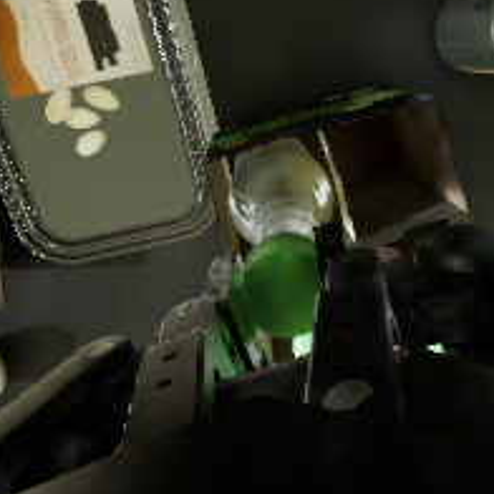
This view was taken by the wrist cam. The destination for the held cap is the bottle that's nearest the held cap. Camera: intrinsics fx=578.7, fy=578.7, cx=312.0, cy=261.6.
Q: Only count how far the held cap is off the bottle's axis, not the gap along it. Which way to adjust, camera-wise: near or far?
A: Far.
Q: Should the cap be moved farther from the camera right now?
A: Yes
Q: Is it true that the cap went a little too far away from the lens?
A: No
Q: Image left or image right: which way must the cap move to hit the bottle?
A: Image right
